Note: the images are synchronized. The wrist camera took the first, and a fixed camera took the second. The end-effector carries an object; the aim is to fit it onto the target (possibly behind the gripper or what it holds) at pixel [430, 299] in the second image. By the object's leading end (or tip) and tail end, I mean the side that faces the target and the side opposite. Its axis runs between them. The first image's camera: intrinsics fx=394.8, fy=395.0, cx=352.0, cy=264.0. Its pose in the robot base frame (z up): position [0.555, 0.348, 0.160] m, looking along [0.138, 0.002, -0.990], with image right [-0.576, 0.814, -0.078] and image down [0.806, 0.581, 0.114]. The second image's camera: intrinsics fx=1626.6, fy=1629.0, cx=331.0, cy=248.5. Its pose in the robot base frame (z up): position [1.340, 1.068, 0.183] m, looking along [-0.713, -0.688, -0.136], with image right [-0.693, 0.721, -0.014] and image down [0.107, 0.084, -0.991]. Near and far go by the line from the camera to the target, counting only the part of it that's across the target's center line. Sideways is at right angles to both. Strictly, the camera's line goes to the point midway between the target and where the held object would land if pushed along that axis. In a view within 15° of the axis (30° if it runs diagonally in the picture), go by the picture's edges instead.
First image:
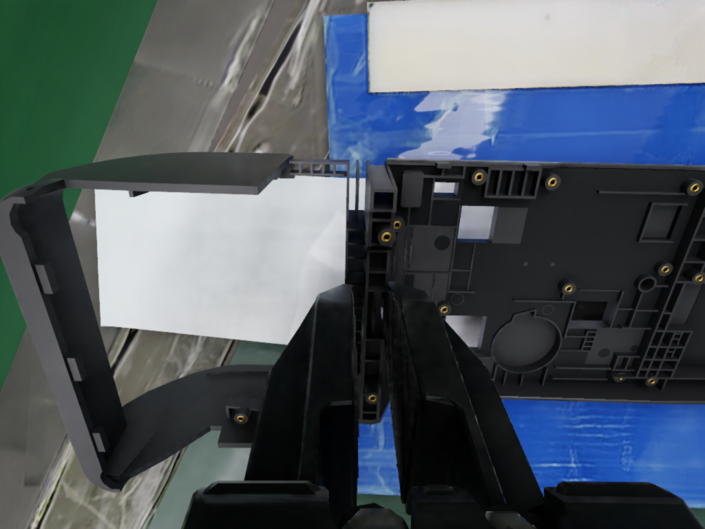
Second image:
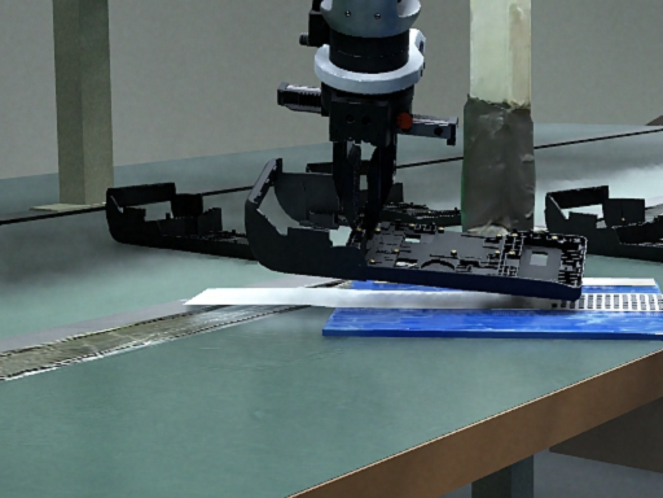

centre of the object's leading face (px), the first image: (508, 280)
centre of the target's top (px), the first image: (488, 268)
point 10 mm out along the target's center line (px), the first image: (495, 271)
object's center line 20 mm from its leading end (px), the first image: (535, 313)
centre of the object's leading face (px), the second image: (430, 260)
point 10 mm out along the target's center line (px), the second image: (430, 283)
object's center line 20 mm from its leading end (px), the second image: (431, 233)
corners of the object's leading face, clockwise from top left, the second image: (294, 222), (585, 250), (579, 303), (269, 271)
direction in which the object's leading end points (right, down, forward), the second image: [-0.02, 0.90, 0.44]
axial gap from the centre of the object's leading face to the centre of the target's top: 25.0 mm
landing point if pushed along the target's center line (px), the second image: (430, 299)
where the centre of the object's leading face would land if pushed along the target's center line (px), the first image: (488, 270)
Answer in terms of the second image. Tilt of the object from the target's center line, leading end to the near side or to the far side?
far side
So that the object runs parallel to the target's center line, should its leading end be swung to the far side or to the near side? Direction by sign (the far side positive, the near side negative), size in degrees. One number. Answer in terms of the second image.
-18
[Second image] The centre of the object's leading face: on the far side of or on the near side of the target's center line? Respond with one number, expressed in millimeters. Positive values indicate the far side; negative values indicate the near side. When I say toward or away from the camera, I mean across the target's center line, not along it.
-0.9
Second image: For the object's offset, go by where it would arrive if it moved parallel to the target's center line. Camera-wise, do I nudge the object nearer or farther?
farther
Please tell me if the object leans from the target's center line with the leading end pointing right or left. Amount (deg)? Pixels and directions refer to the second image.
3 degrees left
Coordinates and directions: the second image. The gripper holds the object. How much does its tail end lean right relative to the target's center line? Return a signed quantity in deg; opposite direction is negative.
3
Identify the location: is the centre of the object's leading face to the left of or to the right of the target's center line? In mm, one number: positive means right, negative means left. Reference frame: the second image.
-0.2
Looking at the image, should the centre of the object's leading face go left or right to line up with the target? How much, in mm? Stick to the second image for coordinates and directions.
0.2 mm right
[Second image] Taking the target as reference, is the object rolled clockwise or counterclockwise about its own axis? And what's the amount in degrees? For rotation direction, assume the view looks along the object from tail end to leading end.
1 degree clockwise
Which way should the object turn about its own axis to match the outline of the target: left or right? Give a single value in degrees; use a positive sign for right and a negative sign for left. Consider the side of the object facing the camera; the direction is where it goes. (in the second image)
1
